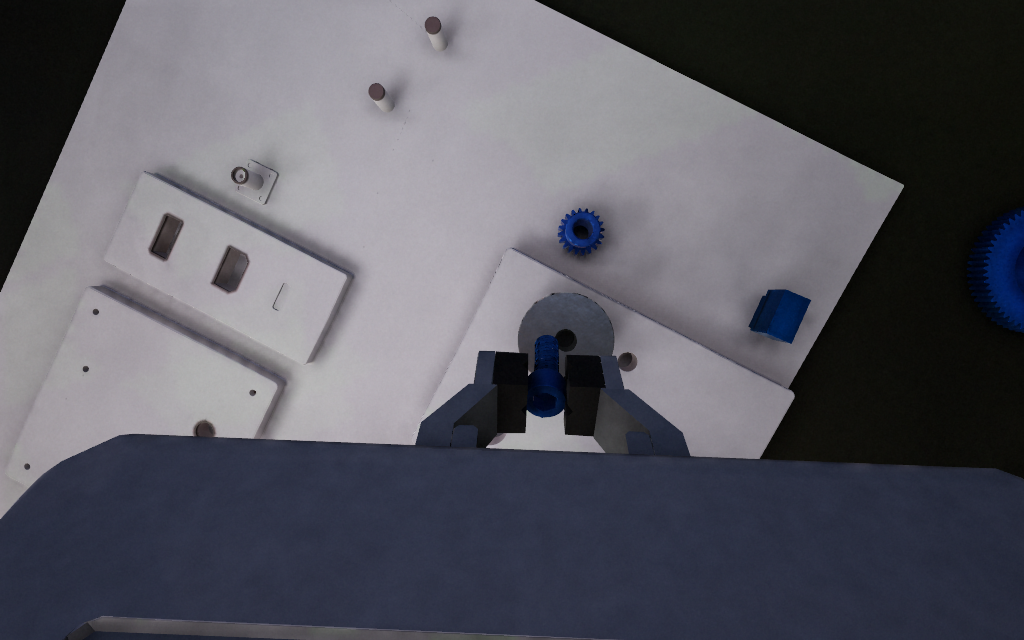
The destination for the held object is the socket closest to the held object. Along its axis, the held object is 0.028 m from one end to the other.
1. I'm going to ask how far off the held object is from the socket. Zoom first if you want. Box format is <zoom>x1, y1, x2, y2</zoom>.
<zoom>460, 280, 600, 420</zoom>
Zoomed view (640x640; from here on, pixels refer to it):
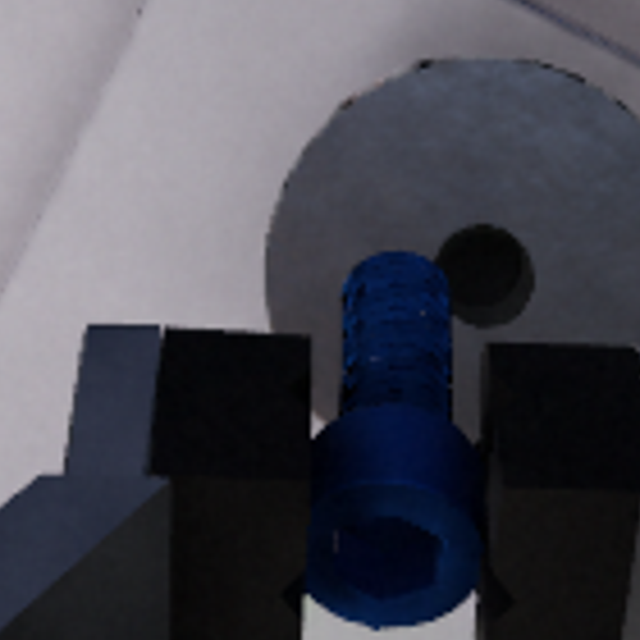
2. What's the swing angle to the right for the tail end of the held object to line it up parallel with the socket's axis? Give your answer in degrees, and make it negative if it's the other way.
1
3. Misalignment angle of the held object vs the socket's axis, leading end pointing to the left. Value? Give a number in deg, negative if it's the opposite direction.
-1
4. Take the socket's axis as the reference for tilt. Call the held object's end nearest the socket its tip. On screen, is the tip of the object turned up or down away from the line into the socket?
up
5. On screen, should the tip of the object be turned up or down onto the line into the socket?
down
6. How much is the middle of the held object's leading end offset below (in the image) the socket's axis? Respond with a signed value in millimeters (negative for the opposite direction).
-2.4
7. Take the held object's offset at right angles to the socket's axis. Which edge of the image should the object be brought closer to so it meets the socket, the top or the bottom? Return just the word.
bottom
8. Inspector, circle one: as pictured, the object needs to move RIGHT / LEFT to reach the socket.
Right
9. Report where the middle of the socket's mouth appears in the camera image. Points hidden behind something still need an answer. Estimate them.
(484, 276)
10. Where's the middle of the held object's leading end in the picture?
(396, 289)
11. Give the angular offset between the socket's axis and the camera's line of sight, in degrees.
6
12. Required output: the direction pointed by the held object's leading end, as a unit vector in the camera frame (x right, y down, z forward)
[0.07, -0.57, 0.82]
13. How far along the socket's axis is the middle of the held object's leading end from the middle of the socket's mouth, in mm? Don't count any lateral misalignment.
Unclear when looking along the axis: roughly 21 to 44 mm. A side view would help.
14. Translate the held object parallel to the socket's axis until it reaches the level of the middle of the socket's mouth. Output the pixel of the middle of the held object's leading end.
(391, 249)
